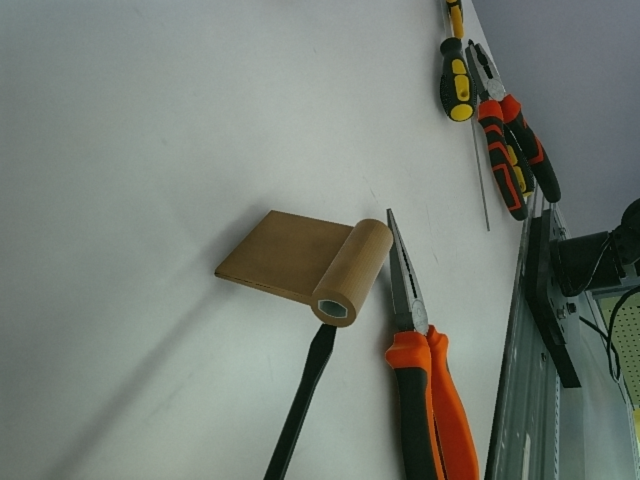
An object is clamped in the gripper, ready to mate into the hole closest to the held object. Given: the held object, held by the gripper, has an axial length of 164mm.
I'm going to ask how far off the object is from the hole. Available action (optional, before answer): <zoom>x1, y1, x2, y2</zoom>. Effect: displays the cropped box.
<zoom>270, 290, 390, 410</zoom>
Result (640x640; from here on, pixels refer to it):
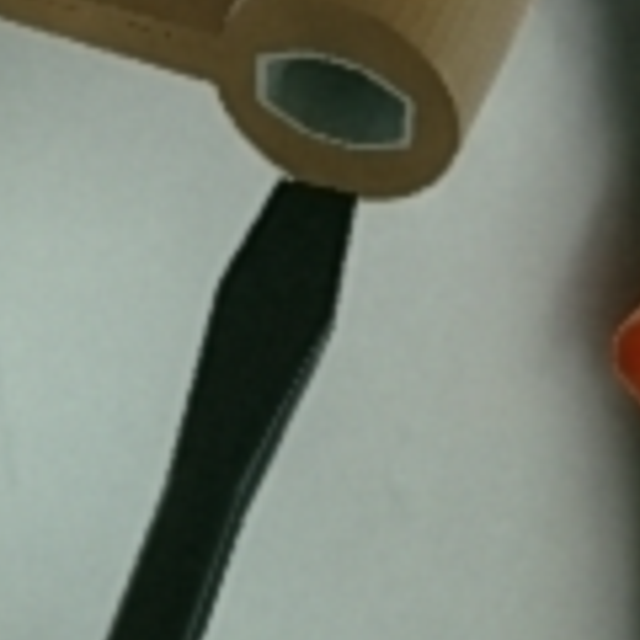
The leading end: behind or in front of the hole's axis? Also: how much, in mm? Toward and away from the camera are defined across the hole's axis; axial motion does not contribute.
2 mm behind
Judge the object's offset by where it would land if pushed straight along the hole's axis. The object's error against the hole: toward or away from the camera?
Away
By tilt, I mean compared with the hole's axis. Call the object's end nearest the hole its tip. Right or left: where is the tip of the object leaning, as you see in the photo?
left
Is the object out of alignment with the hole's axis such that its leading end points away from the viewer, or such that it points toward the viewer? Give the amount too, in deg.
0 deg
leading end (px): (317, 190)
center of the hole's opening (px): (333, 100)
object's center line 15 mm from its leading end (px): (243, 393)
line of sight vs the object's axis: 50 deg
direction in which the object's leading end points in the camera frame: [0.28, -0.59, 0.75]
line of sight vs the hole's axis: 48 deg
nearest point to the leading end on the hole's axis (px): (300, 159)
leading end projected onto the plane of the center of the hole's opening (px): (350, 130)
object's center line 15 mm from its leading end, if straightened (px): (215, 378)
